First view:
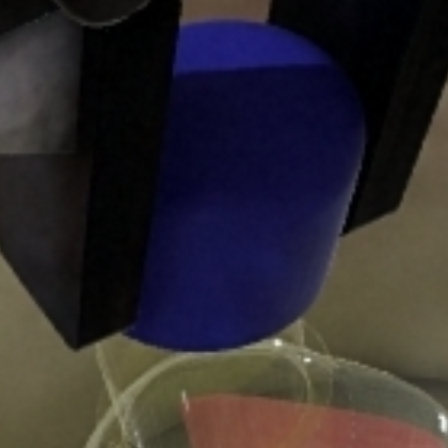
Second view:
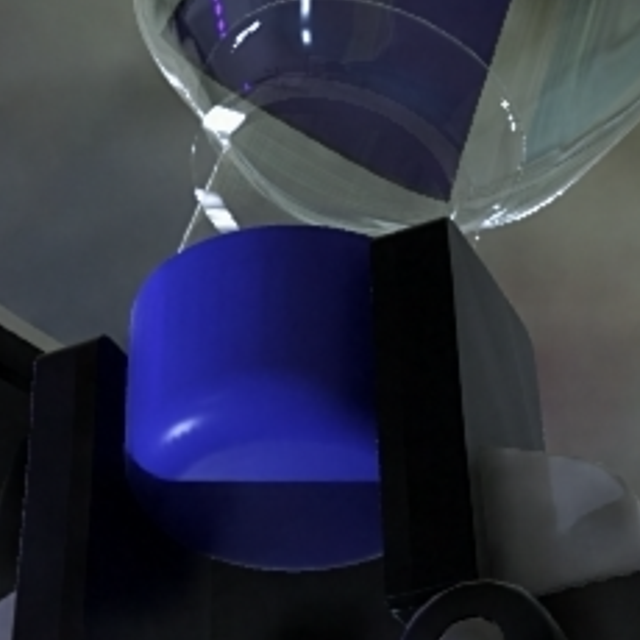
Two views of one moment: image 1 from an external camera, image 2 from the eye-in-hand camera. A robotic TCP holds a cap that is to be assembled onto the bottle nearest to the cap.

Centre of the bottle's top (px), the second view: (295, 294)
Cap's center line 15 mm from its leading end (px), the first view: (216, 142)
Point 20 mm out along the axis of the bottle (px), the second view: (236, 451)
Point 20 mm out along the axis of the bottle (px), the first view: (165, 193)
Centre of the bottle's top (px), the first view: (193, 321)
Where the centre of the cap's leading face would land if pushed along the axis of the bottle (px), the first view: (205, 294)
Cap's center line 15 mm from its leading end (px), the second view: (293, 457)
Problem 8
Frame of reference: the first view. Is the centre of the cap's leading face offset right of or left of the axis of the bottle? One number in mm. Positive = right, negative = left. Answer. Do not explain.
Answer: 2
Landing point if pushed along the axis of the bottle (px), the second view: (312, 273)
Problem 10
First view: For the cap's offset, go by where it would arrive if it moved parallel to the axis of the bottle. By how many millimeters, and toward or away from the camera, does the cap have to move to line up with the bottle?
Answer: 4 mm toward the camera.
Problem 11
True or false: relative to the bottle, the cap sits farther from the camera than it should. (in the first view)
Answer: True
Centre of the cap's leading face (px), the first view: (196, 252)
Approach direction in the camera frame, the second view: [0.29, -0.74, 0.60]
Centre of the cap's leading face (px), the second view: (292, 326)
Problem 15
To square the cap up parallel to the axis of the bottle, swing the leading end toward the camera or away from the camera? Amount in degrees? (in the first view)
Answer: 3° toward
